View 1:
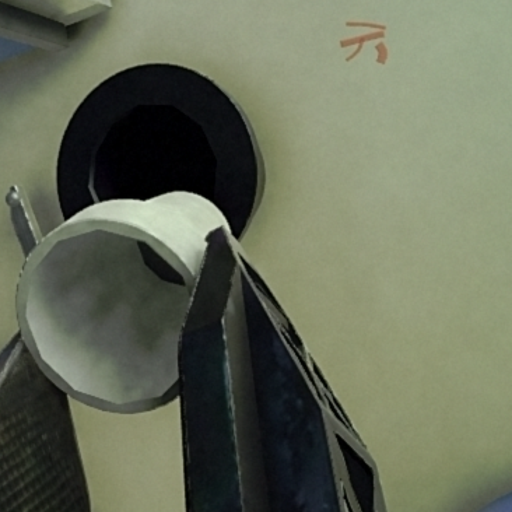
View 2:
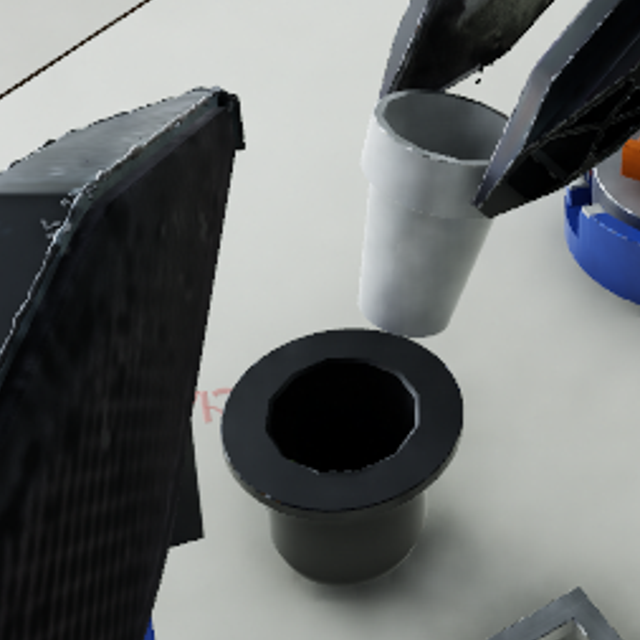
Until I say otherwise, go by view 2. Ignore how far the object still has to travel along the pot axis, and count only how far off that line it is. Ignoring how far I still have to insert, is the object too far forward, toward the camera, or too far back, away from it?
It's too far back.
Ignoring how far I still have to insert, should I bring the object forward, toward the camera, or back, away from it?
I should bring it forward.
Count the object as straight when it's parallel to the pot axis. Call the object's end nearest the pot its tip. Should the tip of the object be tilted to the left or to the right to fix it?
The tip should be tilted to the right.
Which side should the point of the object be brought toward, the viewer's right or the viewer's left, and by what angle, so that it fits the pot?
The viewer's right, 14.2°
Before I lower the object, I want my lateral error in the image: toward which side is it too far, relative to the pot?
The right.
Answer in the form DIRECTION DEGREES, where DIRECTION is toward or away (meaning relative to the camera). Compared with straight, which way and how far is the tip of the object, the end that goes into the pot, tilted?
toward 8.2
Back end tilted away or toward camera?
away
